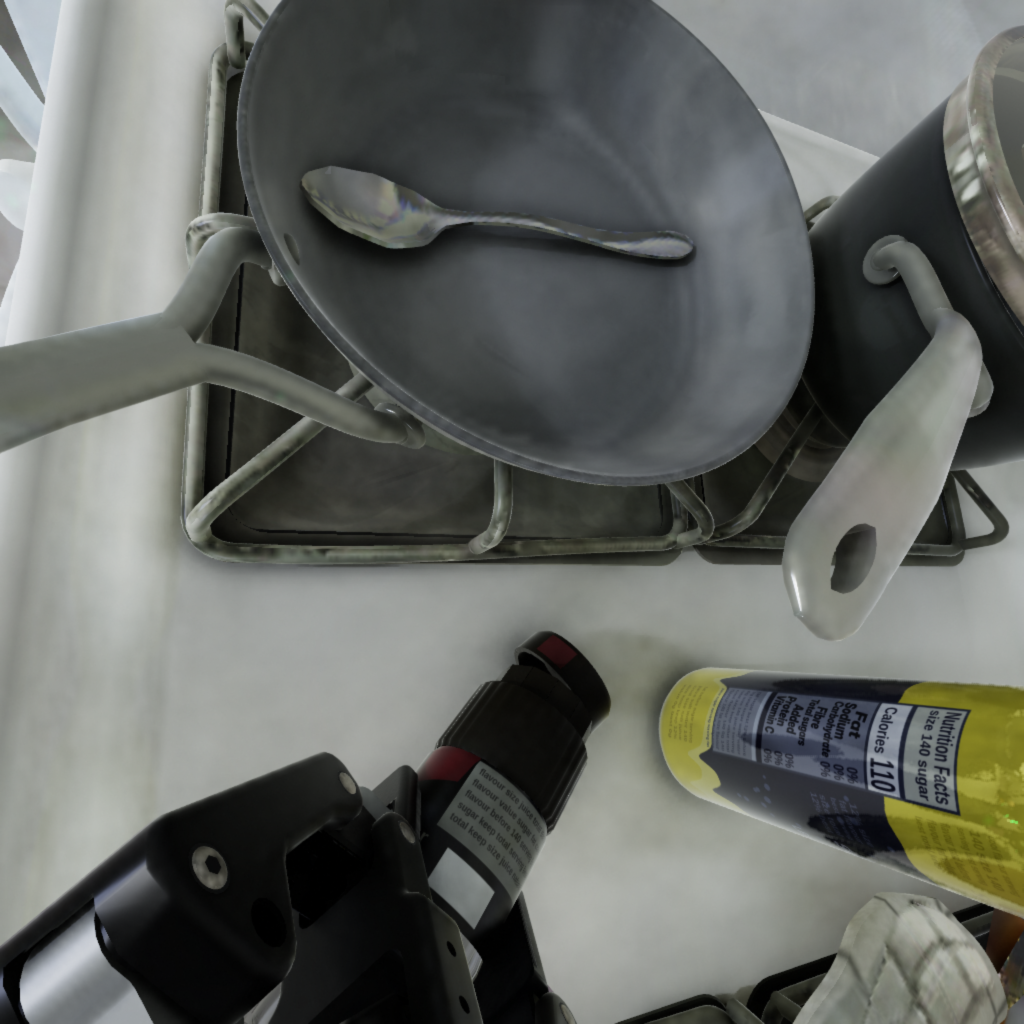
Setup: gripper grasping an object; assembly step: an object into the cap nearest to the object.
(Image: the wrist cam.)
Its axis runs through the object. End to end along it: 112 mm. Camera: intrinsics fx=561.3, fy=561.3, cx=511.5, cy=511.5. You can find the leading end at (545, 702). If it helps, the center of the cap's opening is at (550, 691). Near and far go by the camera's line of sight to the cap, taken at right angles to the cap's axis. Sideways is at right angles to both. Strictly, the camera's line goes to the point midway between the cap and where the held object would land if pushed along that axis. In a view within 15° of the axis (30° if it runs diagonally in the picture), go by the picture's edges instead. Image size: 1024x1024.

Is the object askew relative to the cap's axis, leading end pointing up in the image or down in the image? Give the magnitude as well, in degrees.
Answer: Up, 13.4°
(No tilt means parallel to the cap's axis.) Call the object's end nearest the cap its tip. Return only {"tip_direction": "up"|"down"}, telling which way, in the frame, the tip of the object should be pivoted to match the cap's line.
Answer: {"tip_direction": "down"}
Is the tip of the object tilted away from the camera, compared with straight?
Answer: Yes
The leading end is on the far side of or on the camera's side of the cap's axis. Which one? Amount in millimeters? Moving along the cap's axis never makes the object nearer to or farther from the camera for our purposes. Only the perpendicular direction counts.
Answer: Camera's side, 19.7 mm
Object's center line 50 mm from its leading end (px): (459, 838)
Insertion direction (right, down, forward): [0.75, -0.52, 0.42]
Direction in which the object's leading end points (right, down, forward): [0.52, -0.55, 0.65]
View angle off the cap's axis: 73.2°
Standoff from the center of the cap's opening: 9.9 mm
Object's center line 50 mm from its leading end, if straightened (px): (426, 811)
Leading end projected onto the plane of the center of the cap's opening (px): (565, 683)
